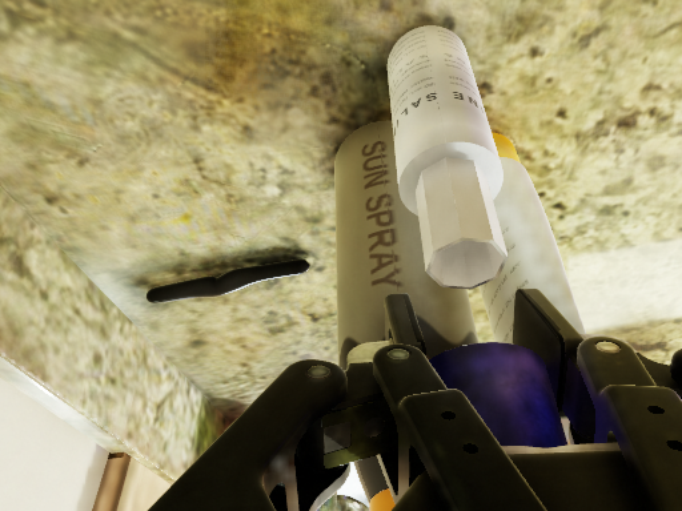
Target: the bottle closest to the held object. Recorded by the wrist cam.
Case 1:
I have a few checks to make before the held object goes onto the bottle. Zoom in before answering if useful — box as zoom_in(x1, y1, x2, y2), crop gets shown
zoom_in(330, 140, 640, 450)
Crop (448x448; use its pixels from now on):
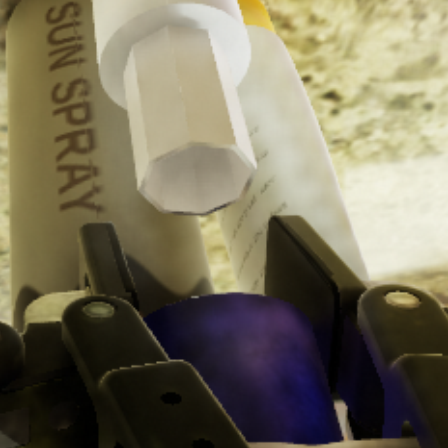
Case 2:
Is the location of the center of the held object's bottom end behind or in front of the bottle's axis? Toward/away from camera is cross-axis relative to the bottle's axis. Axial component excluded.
behind
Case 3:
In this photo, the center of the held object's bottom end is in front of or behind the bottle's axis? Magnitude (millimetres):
behind, 12.7 mm
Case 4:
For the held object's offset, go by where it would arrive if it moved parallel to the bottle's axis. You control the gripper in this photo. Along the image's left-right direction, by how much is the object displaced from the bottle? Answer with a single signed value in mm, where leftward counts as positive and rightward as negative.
+2.5 mm
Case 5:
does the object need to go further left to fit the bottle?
no
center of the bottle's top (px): [197, 181]
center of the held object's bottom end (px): [215, 343]
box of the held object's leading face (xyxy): [121, 291, 311, 387]
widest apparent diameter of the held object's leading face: 192 px
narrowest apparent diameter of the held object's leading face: 93 px
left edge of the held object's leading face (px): [122, 356]
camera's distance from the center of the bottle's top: 16.2 cm
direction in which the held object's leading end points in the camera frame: [-0.01, -0.73, 0.68]
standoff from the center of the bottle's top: 29.5 mm
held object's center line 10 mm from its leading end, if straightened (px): [224, 392]
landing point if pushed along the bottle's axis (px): [192, 220]
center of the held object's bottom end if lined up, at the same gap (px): [222, 306]
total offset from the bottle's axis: 13.0 mm
